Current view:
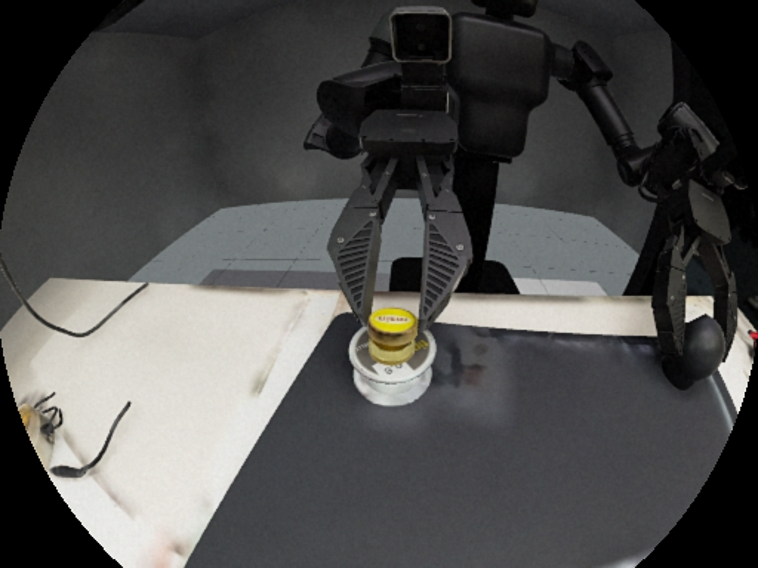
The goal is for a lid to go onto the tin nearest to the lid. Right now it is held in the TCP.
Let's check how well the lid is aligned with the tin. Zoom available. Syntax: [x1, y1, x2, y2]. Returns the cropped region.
[330, 260, 480, 410]
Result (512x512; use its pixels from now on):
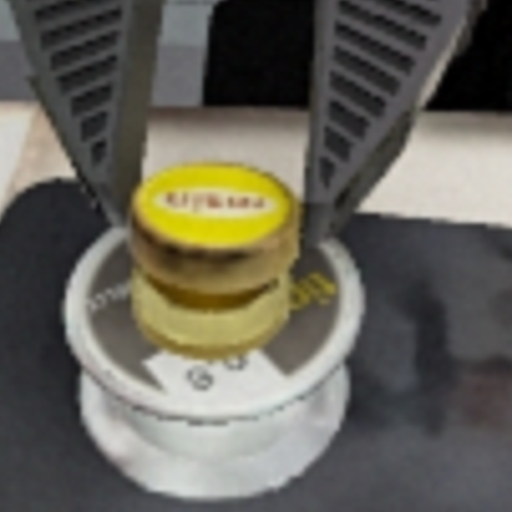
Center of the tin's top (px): [211, 260]
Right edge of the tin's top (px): [285, 259]
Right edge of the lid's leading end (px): [298, 241]
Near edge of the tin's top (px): [210, 317]
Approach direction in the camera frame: [0.03, 0.82, 0.58]
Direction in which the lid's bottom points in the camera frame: [0.00, 0.90, 0.43]
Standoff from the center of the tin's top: 5.7 mm
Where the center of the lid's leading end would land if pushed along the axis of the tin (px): [214, 261]
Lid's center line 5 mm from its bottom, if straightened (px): [214, 219]

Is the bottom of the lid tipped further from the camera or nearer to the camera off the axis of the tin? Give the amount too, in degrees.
10 deg nearer

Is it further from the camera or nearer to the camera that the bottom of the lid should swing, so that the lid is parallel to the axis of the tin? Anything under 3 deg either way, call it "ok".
Further

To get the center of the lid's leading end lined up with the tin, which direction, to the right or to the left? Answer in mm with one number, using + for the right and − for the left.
-0.5
